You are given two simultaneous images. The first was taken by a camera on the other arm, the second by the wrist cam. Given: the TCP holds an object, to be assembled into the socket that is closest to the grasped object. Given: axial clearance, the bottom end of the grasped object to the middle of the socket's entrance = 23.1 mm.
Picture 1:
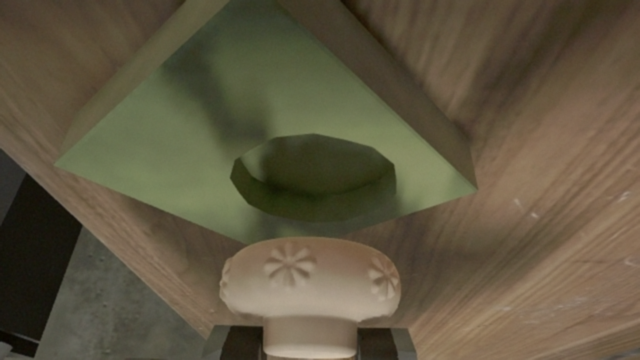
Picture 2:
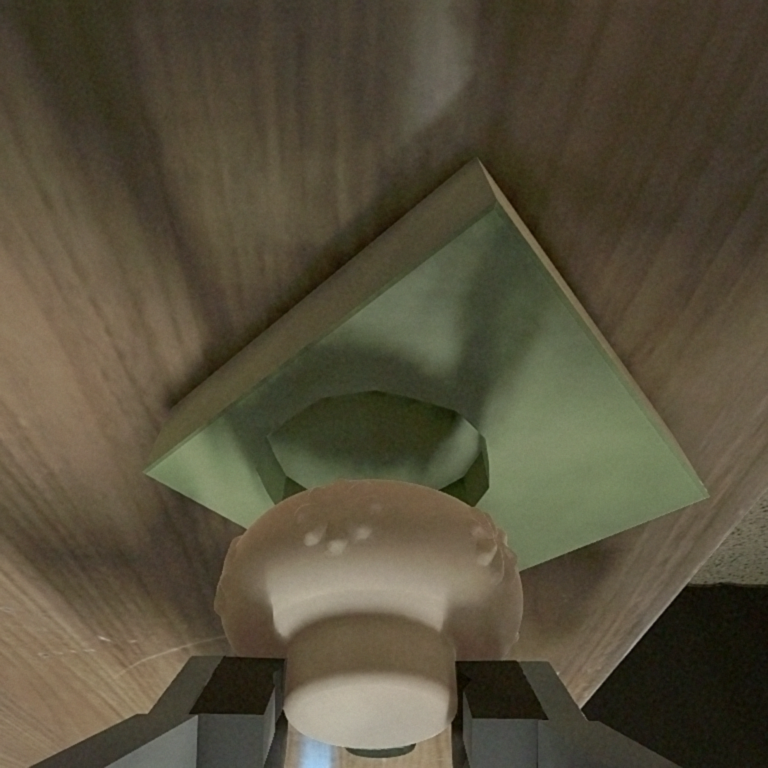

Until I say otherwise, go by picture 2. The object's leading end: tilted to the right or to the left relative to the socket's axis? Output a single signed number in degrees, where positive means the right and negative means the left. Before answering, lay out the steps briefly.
Leading end at (372,558)
20 mm back along its center line: (371,668)
If it were straight, that would be at (371,672)
The difference has a component of 0.4 px to the left
At about 6.31 px/mm, that's 0.4 / 6.31 = 0.1 mm
Its rear end leans asin(0.1 / 20) = 0° that way
Final answer: 0

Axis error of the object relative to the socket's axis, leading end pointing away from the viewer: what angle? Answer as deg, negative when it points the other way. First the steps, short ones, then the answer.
If it were straight, the object would be seen about 60° from end-on
It's seen about 56° from end-on
Its rear end leans 60 - 56 = 4° toward the viewer, so its leading end points away from the viewer
Final answer: 4

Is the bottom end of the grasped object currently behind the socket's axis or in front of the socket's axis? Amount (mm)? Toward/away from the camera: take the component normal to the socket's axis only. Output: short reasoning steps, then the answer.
Picture 2: leading end at (372,558), socket at (375,478)
Picture 1: leading end at (312,259), socket at (314,185)
Let g be the gap along the axis, d the offset away from picture 2's camera, and s the offset to the right in picture 2
s ≈ -0.3 mm
In picture 2 it looks 14.9 mm out along the axis: 0.78 g + 0.62 d = 14.9
In picture 1 it looks 22.5 mm out along the axis: 0.86 g - 0.52 d + 0.01 s = 22.5
Solving: g = 23.1 mm, d = -5.0 mm
Final answer: In front, 5.0 mm
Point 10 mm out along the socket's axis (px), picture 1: (313,213)
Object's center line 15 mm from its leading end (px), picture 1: (311,310)
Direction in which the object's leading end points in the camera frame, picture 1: [0.03, -0.89, 0.46]
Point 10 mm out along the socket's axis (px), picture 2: (374,515)
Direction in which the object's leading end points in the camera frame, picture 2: [-0.01, -0.59, 0.81]
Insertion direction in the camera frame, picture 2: [-0.01, -0.65, 0.76]
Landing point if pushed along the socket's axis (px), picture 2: (373,463)
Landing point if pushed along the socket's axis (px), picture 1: (315,193)

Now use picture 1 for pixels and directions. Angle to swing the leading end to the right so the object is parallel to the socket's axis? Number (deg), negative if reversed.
0
